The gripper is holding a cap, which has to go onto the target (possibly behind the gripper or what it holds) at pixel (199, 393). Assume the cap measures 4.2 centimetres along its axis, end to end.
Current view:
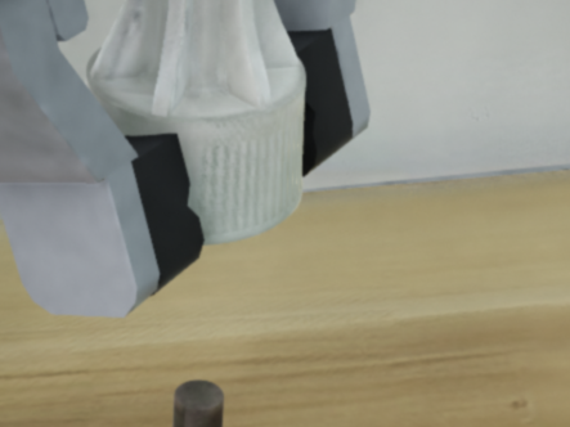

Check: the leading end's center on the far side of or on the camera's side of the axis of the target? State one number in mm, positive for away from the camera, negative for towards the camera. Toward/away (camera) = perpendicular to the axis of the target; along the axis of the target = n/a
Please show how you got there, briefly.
Leading end at (191, 189), target at (199, 393)
Gap along the axis ≈ 31.2 mm
Pushed straight on, it lands at (183, 383)
Its miss has a component of 9.2 px away from the camera
Scale that way ≈ 4.4 px/mm
Offset = 9.2 / 4.4 = 2.1 mm
So: 2.1
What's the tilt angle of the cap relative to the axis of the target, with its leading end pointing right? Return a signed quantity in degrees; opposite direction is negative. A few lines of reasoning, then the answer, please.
Leading end at (191, 189)
20 mm back along its center line: (196, 50)
If it were straight, that would be at (197, 50)
The difference has a component of 0.6 px left
At about 8.05 px/mm, that's 0.6 / 8.05 = 0.1 mm
Its upper end leans asin(0.1 / 20) = 0° that way
So: 0
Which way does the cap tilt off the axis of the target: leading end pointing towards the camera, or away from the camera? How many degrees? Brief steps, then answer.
If it were straight, the cap would be seen about 59° from end-on
It's seen about 60° from end-on
Its upper end leans 60 - 59 = 1° away from the camera, so its leading end points towards the camera
So: Towards, 1°
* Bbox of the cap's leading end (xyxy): [79, 136, 301, 247]
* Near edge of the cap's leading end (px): (188, 247)
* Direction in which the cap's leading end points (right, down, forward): [-0.06, 0.88, 0.48]
